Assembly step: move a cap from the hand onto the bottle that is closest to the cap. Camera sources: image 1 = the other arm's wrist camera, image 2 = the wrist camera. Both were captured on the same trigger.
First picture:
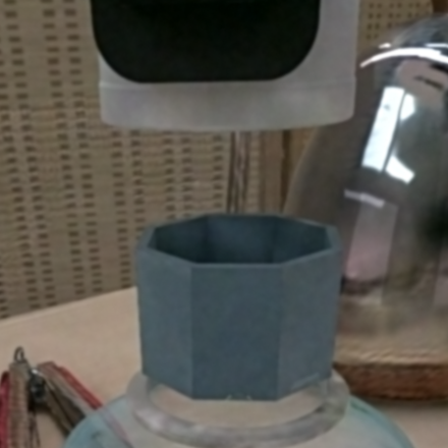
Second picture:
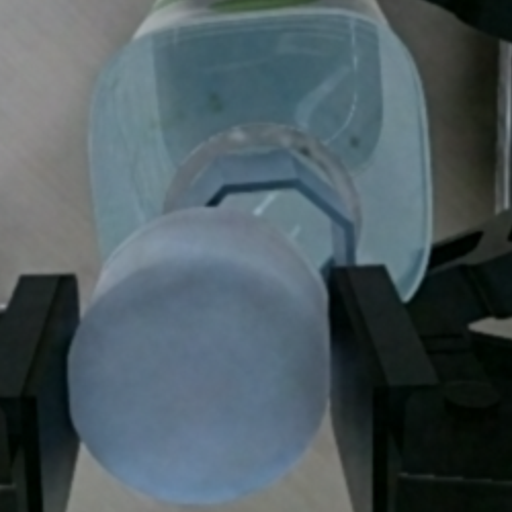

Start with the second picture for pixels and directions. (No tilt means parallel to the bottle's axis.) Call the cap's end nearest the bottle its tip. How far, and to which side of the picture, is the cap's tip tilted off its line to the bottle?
2° to the right

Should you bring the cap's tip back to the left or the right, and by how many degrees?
The left, 2°

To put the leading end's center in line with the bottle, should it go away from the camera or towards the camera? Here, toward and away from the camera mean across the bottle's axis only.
towards

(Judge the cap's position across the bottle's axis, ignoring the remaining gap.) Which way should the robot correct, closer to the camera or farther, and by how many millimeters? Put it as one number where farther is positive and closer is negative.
-1.2 mm

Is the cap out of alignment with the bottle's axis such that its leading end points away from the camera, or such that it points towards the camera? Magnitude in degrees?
0 degrees
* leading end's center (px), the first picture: (226, 117)
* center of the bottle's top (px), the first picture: (239, 237)
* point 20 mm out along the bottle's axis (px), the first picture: (242, 54)
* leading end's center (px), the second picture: (209, 320)
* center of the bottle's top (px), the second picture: (267, 267)
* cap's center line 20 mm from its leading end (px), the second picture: (212, 387)
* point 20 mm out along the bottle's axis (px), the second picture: (281, 321)
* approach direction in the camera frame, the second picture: [-0.04, -0.22, 0.98]
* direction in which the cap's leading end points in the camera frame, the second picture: [-0.01, -0.22, 0.97]
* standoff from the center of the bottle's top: 12.6 mm
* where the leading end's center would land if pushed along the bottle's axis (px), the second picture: (206, 286)
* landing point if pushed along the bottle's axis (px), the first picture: (225, 219)
